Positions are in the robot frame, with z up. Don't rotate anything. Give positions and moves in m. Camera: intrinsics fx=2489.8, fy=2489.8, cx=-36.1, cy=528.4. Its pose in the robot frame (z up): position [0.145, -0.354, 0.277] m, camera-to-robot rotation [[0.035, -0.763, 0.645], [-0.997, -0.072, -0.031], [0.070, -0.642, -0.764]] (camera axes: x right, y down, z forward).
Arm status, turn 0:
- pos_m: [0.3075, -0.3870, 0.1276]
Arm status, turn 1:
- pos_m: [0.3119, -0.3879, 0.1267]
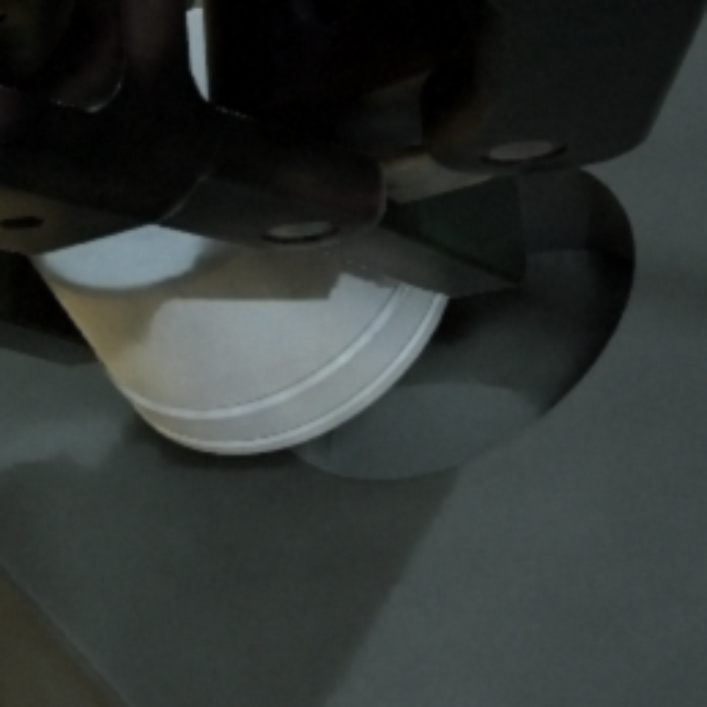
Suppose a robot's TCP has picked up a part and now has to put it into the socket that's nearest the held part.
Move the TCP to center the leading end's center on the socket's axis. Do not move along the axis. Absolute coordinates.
[0.3129, -0.3963, 0.1331]
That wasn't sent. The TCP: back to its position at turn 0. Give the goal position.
[0.3075, -0.3870, 0.1276]
